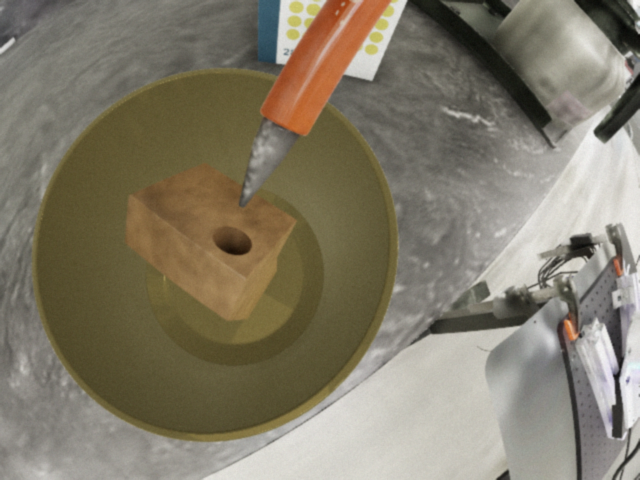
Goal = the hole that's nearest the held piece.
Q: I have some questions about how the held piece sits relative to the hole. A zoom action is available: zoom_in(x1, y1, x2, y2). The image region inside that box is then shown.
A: zoom_in(130, 80, 430, 380)
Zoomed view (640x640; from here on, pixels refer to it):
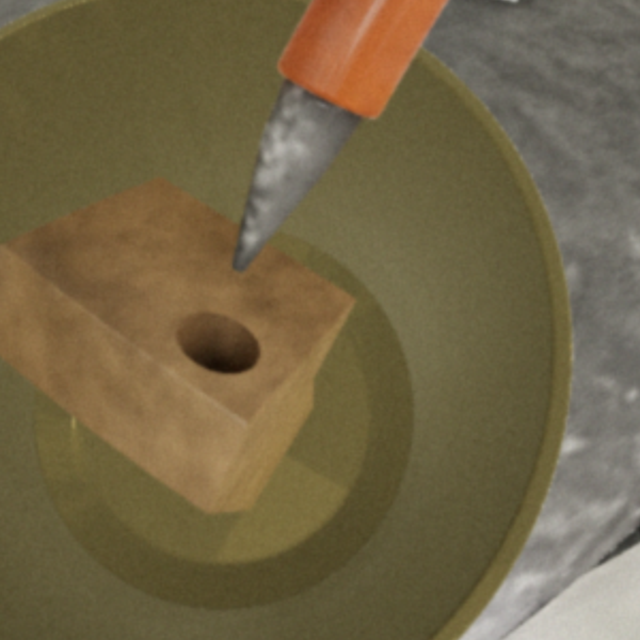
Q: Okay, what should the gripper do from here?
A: Swing the held piece's tail end 3° left and 9° to the near side, pivoting on its leading end. Move the held piece 5.3 mm to the far side. Then slide it straight in.
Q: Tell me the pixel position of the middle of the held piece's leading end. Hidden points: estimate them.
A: (237, 270)
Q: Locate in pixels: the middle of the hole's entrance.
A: (218, 341)
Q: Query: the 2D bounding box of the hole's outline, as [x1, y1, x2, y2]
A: [175, 312, 260, 373]
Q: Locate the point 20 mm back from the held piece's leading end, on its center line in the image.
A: (316, 112)
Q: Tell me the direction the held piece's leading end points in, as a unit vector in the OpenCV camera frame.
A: [-0.49, 0.79, 0.37]
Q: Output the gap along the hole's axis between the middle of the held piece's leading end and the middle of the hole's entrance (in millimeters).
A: 15.0
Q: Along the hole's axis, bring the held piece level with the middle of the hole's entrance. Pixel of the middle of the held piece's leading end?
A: (201, 362)
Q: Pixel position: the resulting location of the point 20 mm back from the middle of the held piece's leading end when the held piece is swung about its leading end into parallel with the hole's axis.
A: (305, 113)
